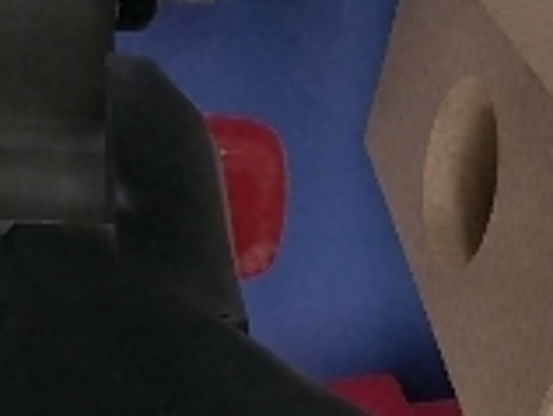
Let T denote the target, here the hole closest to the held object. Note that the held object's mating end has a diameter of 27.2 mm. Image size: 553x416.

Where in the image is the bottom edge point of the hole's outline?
[448, 272]
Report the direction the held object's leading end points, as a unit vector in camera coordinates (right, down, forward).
[1.00, 0.07, 0.03]
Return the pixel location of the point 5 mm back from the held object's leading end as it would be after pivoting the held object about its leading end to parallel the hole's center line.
[246, 198]
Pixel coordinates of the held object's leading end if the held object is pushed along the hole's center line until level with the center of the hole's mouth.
[446, 216]
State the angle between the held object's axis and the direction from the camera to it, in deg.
78.6
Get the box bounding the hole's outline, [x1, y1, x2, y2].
[423, 77, 498, 272]
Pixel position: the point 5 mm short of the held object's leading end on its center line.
[246, 199]
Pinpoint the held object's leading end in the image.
[276, 201]
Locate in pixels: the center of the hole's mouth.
[457, 174]
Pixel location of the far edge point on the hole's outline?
[424, 173]
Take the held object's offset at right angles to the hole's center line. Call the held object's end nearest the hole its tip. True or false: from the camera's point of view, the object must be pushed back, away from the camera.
False
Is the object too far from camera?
Yes
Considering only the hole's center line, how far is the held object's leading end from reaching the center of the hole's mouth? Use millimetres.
28.1 mm
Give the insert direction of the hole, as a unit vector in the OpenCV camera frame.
[1.00, 0.09, 0.01]
